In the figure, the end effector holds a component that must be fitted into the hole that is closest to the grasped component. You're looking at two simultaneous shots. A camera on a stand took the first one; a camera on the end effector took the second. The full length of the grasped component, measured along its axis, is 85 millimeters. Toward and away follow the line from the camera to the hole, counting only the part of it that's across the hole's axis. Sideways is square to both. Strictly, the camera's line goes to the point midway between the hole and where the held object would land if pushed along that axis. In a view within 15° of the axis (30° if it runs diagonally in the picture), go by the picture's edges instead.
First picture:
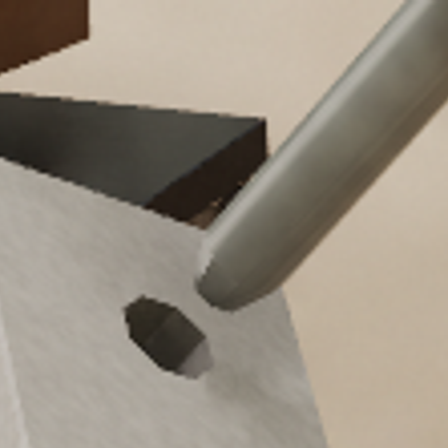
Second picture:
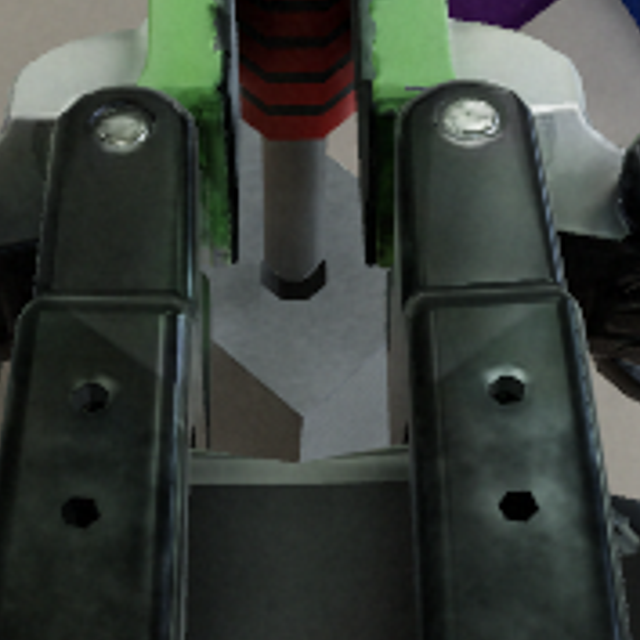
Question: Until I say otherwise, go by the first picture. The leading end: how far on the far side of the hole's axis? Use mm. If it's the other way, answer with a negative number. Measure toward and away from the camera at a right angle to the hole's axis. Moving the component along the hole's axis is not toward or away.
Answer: 2
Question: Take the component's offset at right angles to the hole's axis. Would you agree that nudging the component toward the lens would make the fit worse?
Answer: No
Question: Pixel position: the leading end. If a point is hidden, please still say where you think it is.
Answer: (215, 292)
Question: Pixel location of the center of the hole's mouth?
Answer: (168, 337)
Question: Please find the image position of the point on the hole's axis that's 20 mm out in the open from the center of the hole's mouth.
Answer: (296, 187)
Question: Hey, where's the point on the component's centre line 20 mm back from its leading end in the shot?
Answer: (344, 145)
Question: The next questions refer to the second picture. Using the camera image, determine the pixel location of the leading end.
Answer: (293, 268)
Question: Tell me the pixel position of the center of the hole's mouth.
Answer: (294, 272)
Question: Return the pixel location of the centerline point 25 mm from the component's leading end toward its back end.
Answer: (294, 168)
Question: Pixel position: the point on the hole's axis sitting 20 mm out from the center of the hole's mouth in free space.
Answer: (297, 202)
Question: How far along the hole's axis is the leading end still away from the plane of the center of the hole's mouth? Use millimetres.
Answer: 5 mm
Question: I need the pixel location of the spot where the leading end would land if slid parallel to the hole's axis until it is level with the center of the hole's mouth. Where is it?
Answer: (292, 286)
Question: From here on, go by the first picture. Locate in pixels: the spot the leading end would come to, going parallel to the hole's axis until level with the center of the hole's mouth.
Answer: (181, 331)
